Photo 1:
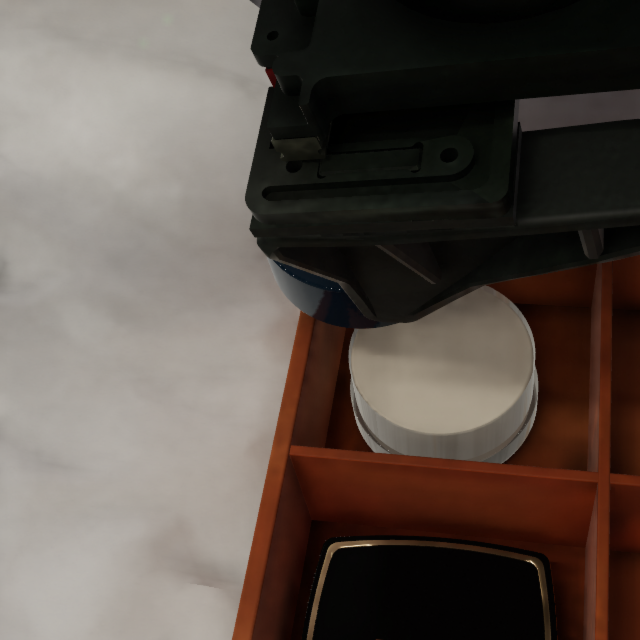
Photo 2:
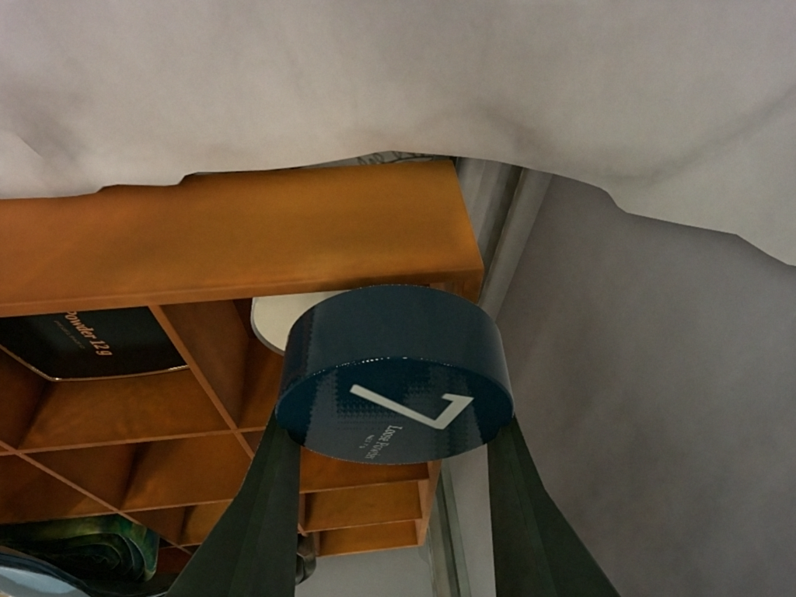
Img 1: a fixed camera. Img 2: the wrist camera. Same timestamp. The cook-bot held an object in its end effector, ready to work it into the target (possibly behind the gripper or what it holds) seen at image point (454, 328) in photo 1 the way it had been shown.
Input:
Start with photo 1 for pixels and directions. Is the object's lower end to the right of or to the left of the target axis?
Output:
Left
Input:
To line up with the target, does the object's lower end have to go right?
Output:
Yes
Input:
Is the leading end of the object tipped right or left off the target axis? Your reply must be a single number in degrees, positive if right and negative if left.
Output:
2
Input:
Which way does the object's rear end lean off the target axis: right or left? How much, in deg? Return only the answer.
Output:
Left, 2 degrees
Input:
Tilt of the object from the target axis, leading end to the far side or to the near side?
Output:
Far side
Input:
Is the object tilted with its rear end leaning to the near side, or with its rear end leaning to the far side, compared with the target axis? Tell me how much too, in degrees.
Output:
Near side, 4 degrees
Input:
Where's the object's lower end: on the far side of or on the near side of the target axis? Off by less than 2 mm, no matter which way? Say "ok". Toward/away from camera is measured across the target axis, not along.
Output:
Far side
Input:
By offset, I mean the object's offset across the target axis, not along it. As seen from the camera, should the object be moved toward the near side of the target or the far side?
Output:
near
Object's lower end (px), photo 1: x=368, y=240
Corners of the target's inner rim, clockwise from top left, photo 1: x=336, y=211, x=604, y=222, x=599, y=472, x=289, y=445
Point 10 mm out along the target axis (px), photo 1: x=453, y=308
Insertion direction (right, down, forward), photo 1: [0.13, 0.56, 0.82]
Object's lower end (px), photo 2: x=394, y=354
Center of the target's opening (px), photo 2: x=330, y=368
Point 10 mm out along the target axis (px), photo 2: x=330, y=395
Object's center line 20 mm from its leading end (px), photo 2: x=395, y=422
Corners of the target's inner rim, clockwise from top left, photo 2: x=155, y=302, x=465, y=279, x=442, y=410, x=237, y=429
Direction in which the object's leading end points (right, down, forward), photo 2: [-0.02, -0.77, 0.64]
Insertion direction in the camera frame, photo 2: [-0.10, -0.78, 0.62]
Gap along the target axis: 12.8 mm
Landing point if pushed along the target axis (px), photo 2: x=389, y=317
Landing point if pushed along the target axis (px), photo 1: x=373, y=267
